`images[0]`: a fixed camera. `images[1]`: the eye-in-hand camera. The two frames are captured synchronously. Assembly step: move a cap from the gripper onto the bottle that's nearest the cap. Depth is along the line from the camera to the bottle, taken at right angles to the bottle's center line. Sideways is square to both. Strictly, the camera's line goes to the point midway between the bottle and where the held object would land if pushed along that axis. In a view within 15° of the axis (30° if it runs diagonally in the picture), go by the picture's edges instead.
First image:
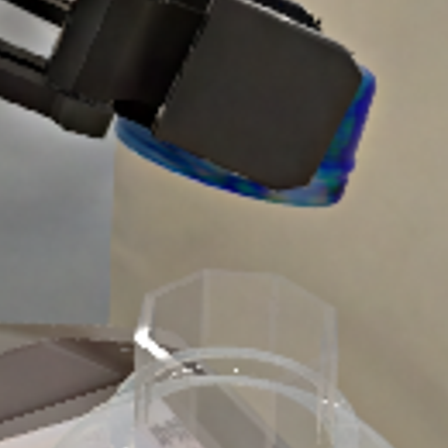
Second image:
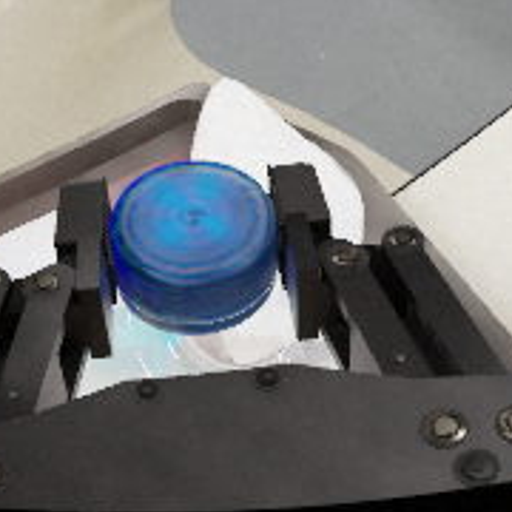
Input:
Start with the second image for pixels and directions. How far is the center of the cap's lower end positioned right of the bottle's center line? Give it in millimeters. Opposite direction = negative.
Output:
-12.7
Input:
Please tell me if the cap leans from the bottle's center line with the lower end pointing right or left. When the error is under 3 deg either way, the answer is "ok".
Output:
Right
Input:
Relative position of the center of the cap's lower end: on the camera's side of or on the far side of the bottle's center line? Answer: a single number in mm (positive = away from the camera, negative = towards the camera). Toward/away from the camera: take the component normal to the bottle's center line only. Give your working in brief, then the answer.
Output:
The second image: lower end at [196, 270], bottle at [259, 287]
The first image: lower end at [226, 163], bottle at [237, 323]
Let g be the gap along the axis, d the offset away from the second image's camera, and s the offset to the right in the second image
s ≈ -12.7 mm
In the second image it looks -4.6 mm out along the axis: 0.44 g + 0.89 d + 0.06 s = -4.6
In the first image it looks 20.8 mm out along the axis: 0.82 g - 0.31 d - 0.48 s = 20.8
Solving: g = 13.7 mm, d = -11.1 mm
Final answer: -11.1
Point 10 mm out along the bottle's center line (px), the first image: [241, 254]
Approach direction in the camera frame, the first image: [0.00, 0.91, 0.42]
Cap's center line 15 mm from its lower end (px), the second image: [192, 223]
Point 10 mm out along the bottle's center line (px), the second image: [272, 270]
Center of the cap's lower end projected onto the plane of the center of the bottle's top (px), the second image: [182, 294]
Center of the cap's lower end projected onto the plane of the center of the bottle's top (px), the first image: [223, 252]
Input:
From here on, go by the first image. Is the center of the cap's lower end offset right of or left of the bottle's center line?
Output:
Left
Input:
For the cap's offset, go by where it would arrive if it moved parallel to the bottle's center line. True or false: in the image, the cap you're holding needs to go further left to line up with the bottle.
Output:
False
